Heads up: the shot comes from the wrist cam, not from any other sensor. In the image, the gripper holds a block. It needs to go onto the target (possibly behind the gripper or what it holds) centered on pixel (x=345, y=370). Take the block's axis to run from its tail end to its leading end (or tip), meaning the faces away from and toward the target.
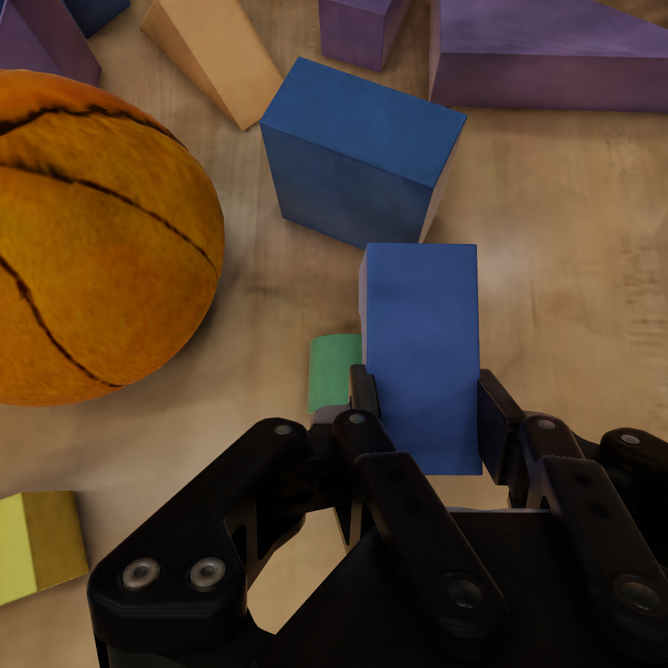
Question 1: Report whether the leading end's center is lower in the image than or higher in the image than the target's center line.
Lower

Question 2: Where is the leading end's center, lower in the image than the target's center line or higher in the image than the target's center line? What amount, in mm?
2.1 mm lower

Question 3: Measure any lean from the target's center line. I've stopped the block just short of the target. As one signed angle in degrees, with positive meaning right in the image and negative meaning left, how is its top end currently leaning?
3°

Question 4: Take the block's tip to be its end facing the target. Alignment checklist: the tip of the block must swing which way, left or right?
right

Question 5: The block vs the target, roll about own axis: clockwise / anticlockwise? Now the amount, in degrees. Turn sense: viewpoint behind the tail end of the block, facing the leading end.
0 degrees

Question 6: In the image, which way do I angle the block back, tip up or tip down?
Tip down

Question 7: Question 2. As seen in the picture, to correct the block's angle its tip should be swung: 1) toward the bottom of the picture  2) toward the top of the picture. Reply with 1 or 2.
1
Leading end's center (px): (404, 362)
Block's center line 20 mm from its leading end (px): (413, 359)
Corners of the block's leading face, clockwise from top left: (358, 269), (447, 270), (451, 457), (358, 457)
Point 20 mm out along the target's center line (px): (345, 360)

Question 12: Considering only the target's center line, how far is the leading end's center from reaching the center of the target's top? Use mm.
Can't tell exactly from nearly end-on: about 22 to 45 mm. A side view would help.
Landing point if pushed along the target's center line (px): (398, 375)
